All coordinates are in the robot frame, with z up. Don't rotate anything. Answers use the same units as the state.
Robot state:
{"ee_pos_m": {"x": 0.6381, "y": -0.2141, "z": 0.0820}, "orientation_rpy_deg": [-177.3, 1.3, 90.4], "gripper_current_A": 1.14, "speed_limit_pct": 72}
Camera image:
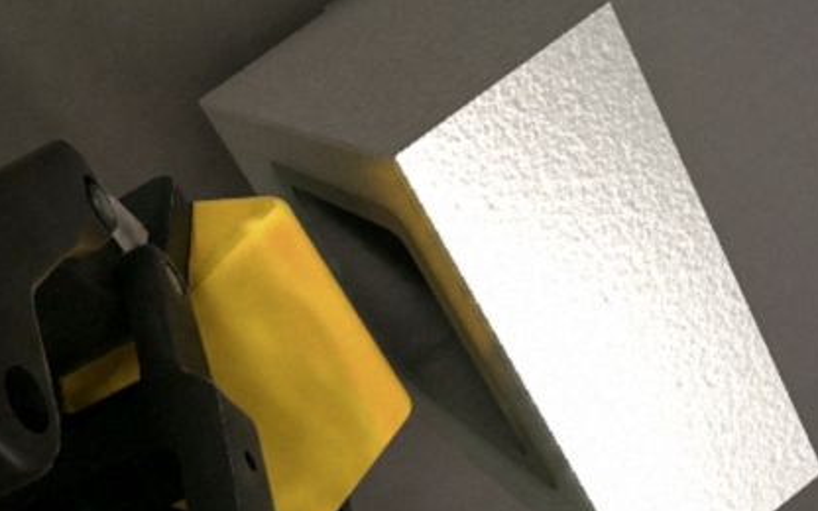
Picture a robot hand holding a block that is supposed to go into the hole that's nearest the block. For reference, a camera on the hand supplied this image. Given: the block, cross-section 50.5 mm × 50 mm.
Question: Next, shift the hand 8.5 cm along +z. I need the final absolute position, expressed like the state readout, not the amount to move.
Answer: {"x": 0.6381, "y": -0.2141, "z": 0.1670}
